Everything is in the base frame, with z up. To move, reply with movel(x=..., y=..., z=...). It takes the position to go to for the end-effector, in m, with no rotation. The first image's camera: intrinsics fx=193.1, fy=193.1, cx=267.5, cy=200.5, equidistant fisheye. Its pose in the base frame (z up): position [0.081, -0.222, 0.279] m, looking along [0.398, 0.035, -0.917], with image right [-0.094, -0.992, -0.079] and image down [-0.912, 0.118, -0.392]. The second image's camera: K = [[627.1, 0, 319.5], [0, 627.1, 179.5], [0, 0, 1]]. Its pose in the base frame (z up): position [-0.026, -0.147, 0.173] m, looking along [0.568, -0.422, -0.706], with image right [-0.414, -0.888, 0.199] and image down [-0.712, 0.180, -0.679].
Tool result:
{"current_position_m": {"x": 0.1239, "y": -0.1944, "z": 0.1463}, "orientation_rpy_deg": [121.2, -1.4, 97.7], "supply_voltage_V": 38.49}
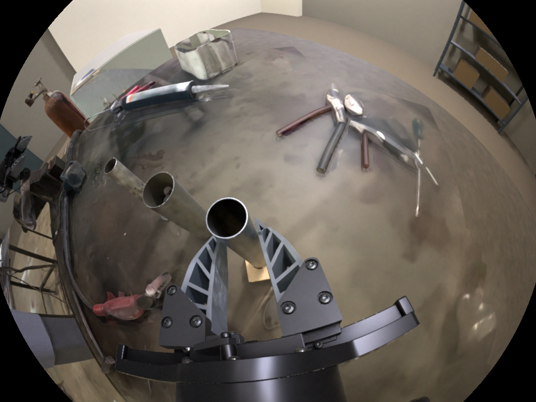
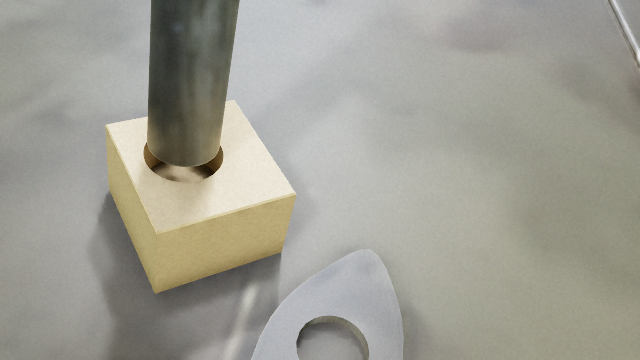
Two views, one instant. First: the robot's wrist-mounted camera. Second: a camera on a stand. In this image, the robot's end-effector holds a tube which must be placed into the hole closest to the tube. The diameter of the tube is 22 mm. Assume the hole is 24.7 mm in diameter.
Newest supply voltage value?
38.49 V
